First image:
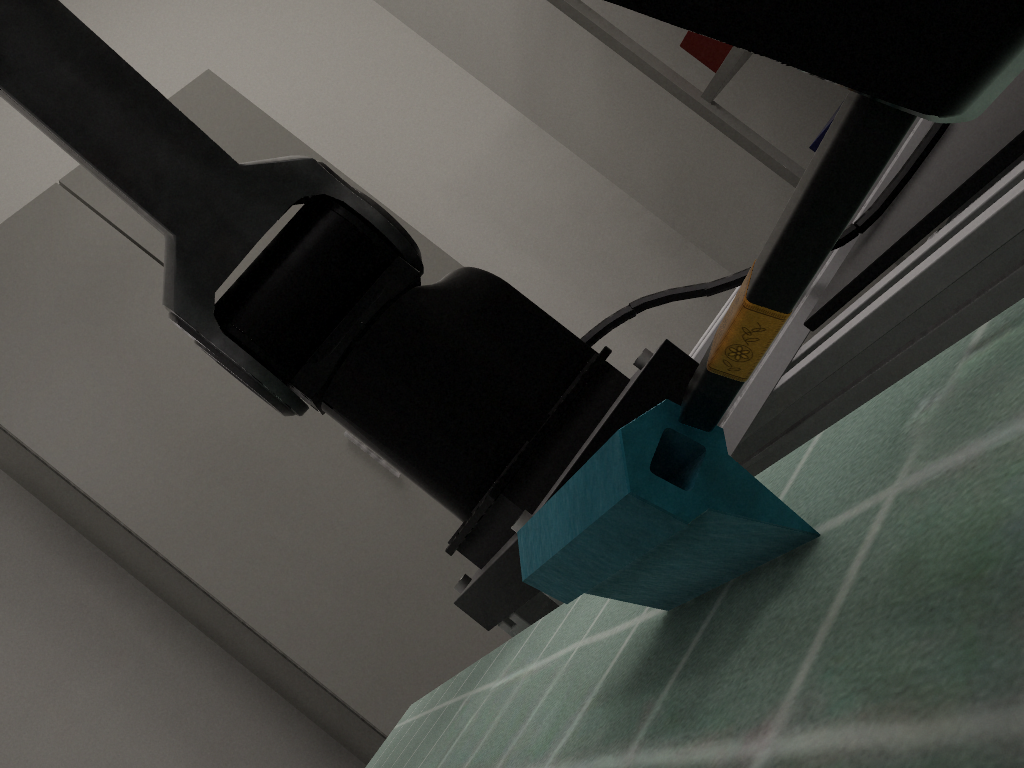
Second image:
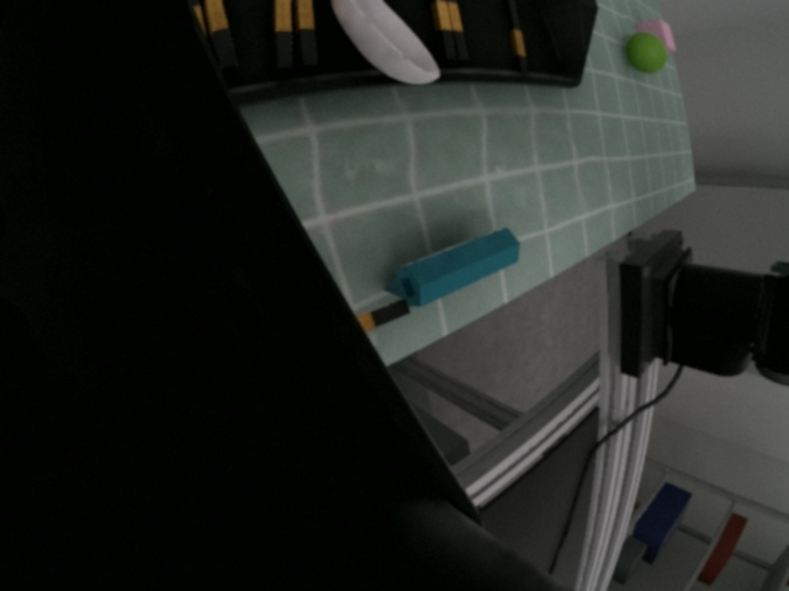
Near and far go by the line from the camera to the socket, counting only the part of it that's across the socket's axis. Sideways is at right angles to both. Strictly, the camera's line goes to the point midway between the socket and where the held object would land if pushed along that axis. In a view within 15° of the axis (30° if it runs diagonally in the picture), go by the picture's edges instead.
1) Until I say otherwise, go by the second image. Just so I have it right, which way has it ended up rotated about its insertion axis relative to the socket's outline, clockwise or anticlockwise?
Anticlockwise
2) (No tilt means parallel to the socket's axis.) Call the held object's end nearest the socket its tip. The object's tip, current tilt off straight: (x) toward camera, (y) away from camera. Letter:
y
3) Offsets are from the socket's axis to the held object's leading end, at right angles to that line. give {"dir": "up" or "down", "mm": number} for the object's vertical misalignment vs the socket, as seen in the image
{"dir": "down", "mm": 6.4}
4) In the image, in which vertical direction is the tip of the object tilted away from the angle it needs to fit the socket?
Down
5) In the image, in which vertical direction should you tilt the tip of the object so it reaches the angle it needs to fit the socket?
Up
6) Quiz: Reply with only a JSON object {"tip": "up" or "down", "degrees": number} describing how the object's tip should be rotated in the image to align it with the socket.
{"tip": "up", "degrees": 2}
